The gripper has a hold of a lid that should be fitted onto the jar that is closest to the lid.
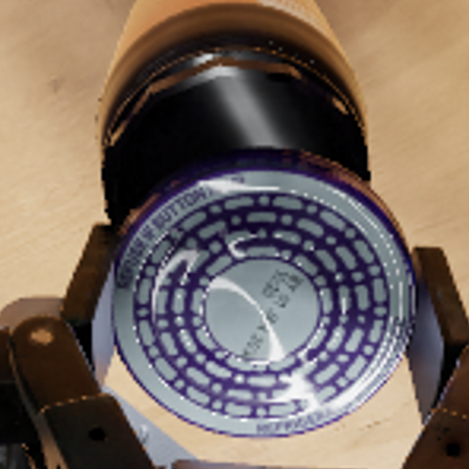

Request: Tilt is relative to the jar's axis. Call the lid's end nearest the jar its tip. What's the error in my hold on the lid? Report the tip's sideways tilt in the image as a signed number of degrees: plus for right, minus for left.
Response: 2°
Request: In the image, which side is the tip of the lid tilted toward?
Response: Right
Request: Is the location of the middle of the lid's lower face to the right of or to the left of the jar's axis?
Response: Right
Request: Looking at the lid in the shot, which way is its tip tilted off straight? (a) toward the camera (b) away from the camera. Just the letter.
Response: b
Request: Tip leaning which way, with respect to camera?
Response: Away from the camera.
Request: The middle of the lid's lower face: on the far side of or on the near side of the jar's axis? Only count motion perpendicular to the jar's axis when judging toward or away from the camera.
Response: Far side
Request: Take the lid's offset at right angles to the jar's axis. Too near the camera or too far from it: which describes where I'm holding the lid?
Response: Too far from it.
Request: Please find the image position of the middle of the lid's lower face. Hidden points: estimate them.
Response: (261, 294)
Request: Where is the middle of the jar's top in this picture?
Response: (237, 194)
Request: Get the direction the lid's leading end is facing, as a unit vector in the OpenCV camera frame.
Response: [0.01, -0.24, 0.97]
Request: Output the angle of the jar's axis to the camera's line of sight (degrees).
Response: 27
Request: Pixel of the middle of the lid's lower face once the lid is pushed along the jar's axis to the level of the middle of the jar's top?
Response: (257, 264)
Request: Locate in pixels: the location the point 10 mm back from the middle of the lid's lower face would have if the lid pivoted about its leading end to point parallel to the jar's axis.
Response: (264, 320)
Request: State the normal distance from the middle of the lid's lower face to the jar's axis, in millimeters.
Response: 19
